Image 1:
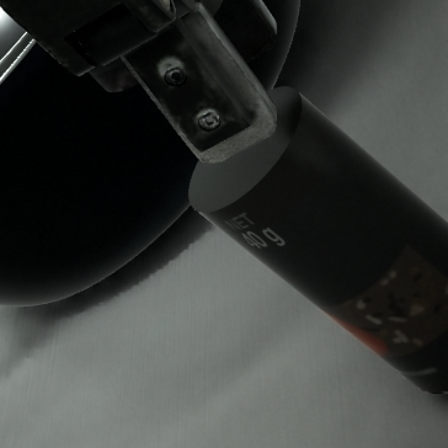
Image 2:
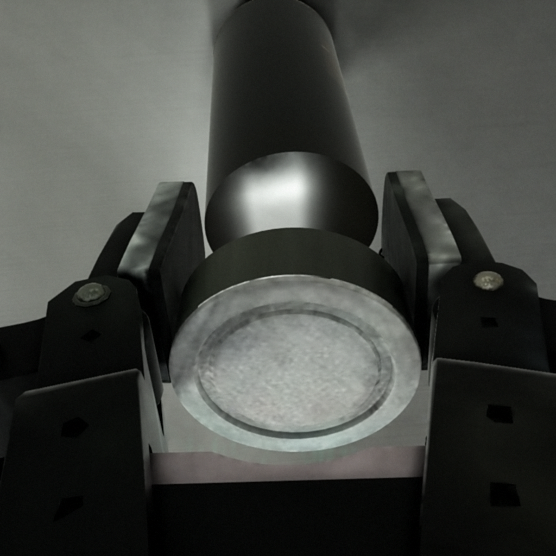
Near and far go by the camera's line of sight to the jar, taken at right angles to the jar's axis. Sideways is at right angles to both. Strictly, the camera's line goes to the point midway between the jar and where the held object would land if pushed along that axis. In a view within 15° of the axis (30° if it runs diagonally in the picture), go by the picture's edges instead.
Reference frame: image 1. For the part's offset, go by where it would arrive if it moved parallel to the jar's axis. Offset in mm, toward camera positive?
2.2 mm

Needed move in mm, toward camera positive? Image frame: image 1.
-2.2 mm

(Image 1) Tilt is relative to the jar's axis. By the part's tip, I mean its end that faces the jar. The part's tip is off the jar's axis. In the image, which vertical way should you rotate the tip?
Up

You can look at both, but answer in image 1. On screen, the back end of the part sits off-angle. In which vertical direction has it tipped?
Up

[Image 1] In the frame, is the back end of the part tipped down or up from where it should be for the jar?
up

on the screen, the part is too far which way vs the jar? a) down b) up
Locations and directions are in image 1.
b

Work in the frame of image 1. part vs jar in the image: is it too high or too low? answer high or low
high
